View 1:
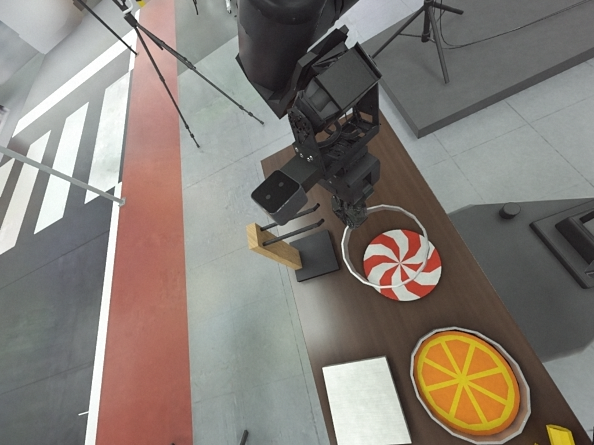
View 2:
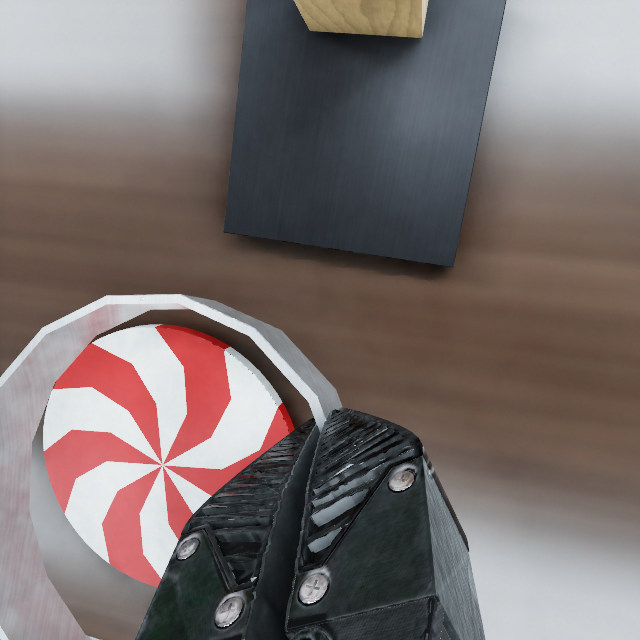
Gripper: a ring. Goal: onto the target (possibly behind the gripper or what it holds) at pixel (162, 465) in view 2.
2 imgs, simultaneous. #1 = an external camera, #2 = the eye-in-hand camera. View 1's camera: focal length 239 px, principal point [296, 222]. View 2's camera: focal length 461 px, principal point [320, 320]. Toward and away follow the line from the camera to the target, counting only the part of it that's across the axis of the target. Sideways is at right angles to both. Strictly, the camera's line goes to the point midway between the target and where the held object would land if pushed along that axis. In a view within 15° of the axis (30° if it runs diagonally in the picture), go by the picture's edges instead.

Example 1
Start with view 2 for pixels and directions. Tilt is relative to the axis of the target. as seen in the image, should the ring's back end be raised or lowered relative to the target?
it should be lowered.
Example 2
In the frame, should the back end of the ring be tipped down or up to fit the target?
down
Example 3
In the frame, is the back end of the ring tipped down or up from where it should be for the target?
up
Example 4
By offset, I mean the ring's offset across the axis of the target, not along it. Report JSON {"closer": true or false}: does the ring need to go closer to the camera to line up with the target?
{"closer": false}
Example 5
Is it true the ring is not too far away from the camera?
Yes
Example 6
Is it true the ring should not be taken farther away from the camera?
No
